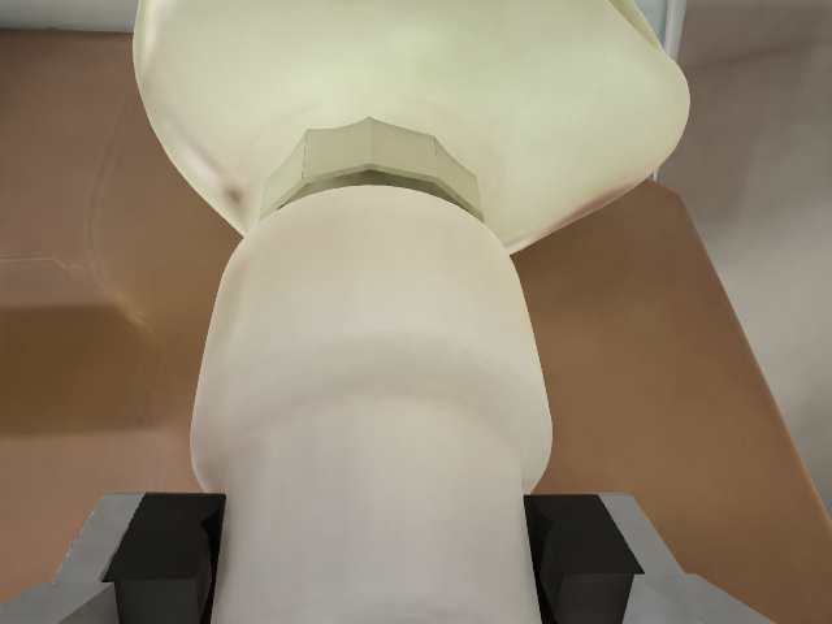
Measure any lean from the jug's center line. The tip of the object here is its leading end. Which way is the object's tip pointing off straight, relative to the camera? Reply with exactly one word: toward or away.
away

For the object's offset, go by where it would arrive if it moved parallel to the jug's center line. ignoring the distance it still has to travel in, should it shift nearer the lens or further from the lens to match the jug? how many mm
further from the lens, 3 mm
